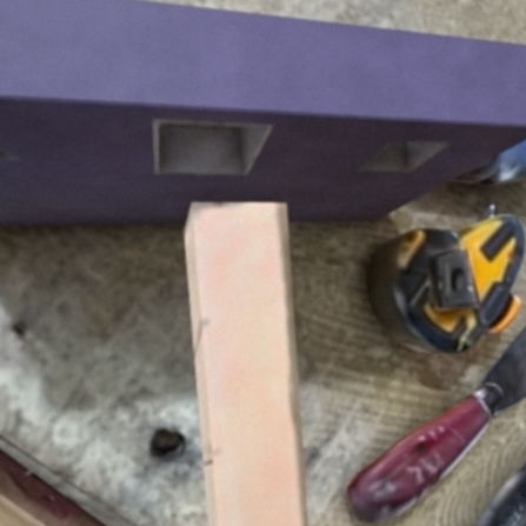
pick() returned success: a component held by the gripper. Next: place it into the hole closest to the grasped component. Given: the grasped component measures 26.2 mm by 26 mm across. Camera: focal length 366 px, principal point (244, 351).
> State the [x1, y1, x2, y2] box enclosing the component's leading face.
[183, 202, 286, 230]
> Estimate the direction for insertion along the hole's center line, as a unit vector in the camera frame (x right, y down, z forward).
[-0.08, -1.00, -0.06]
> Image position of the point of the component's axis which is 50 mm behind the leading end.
(243, 382)
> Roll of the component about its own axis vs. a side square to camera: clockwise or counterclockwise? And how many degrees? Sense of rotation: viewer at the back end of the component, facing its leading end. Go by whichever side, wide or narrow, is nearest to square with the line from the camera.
Clockwise, 13°
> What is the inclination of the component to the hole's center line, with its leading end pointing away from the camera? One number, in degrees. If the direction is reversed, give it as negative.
0
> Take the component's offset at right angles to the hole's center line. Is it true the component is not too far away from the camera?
Yes
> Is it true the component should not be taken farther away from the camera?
No
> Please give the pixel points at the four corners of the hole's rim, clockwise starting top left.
(158, 122), (267, 127), (244, 173), (159, 172)
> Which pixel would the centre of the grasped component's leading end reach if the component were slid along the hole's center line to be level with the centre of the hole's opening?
(224, 134)
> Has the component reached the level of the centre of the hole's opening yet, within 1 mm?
No
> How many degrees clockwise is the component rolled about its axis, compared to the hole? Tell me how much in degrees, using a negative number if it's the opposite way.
1
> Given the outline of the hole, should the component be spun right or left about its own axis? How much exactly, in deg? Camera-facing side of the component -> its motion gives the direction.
Left, 1°
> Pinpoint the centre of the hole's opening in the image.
(207, 152)
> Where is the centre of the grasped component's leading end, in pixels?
(230, 218)
